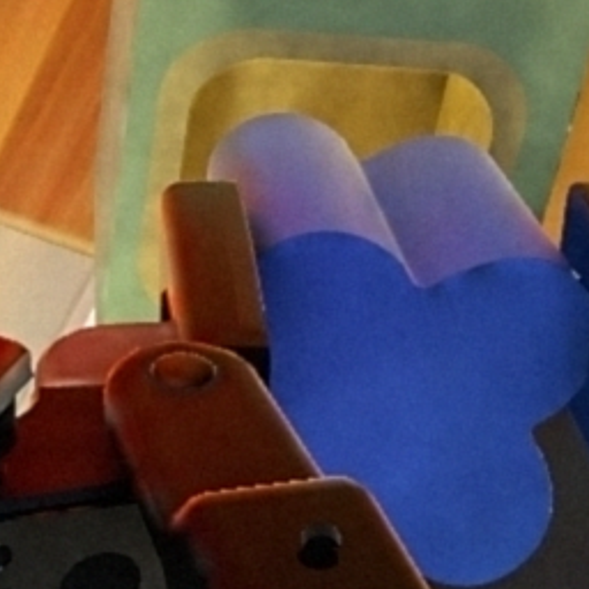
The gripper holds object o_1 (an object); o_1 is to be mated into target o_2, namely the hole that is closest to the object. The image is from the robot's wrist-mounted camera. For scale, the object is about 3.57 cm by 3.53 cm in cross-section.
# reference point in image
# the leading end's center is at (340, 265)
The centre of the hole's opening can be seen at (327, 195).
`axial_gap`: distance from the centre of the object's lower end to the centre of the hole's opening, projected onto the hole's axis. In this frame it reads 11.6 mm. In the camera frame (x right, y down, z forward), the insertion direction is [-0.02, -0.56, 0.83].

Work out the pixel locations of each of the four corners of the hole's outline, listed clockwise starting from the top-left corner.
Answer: (196, 51), (507, 75), (443, 324), (161, 305)
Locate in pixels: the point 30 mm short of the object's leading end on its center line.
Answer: (380, 373)
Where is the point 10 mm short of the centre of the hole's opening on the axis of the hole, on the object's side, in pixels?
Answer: (337, 242)
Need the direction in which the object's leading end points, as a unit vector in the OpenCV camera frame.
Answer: [-0.02, -0.34, 0.94]
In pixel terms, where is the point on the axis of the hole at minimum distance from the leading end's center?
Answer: (338, 250)
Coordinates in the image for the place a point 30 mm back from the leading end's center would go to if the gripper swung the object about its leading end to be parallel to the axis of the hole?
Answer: (375, 435)
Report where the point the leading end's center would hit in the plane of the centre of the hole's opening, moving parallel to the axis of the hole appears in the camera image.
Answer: (328, 210)
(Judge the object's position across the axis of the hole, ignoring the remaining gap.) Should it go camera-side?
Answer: Yes.
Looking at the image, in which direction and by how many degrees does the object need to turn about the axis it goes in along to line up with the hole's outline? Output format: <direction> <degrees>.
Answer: counterclockwise 4
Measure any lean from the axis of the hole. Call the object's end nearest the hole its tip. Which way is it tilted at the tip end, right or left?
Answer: left
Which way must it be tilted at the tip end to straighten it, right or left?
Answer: right
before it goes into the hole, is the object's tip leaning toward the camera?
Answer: no
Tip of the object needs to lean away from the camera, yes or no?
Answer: No
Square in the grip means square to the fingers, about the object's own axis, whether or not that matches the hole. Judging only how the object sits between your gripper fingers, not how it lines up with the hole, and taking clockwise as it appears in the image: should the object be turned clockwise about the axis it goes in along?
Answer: No
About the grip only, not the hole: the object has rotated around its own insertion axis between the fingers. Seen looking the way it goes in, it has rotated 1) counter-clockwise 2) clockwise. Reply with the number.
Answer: 2
